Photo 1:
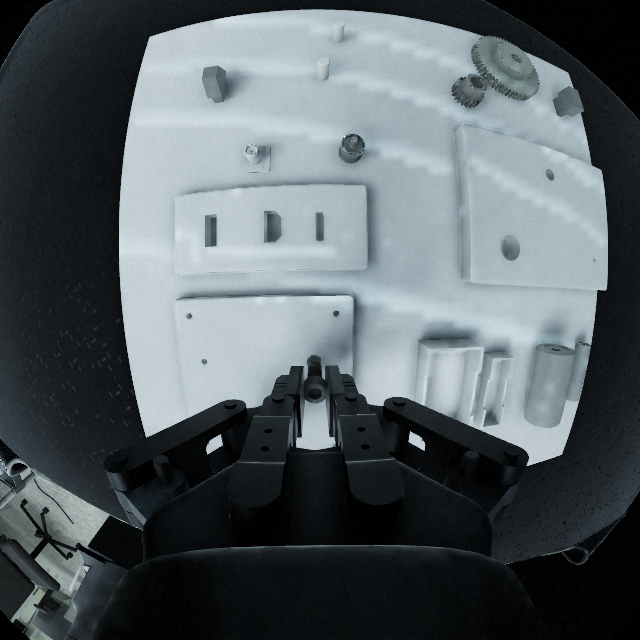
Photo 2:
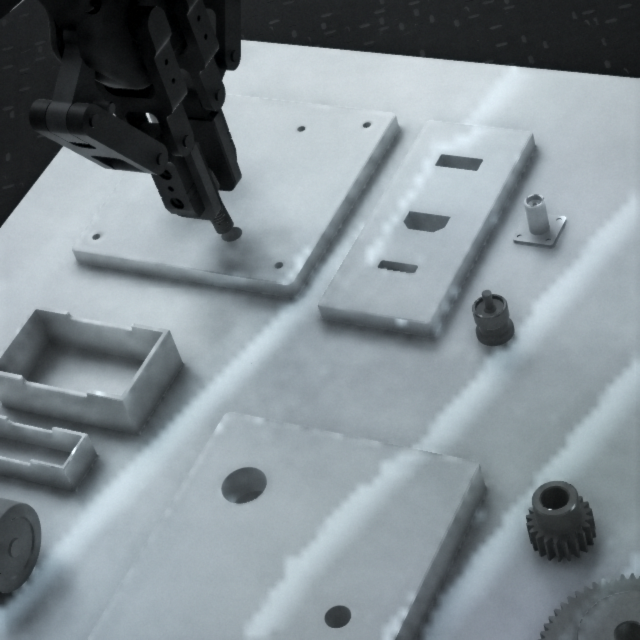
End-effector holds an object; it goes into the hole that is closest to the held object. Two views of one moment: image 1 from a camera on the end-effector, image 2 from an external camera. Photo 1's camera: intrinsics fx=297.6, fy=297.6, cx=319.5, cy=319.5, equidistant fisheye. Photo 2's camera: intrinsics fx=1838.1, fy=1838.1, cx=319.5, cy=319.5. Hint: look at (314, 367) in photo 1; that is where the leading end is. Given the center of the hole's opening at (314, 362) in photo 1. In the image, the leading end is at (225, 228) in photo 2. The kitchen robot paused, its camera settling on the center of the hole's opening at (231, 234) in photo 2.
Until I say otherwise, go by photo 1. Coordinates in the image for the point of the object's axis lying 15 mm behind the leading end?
(314, 380)

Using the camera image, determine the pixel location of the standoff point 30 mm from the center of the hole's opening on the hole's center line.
(314, 380)

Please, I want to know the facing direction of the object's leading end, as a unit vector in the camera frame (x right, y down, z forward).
[-0.02, -0.34, 0.94]

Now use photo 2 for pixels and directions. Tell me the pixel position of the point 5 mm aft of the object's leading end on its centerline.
(220, 219)

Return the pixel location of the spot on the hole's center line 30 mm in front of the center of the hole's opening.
(212, 180)

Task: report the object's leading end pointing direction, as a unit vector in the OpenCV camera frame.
[0.37, 0.71, 0.59]

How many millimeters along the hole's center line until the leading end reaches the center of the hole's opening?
3 mm

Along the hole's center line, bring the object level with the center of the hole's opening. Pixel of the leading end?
(227, 233)

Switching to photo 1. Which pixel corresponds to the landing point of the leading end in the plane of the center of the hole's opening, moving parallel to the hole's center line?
(314, 365)

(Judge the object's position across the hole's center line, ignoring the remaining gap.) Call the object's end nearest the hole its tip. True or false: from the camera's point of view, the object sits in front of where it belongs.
False

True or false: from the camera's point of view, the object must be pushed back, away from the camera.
False

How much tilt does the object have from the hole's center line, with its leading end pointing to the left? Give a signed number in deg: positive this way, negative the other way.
0.3

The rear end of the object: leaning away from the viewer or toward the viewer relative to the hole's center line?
Away
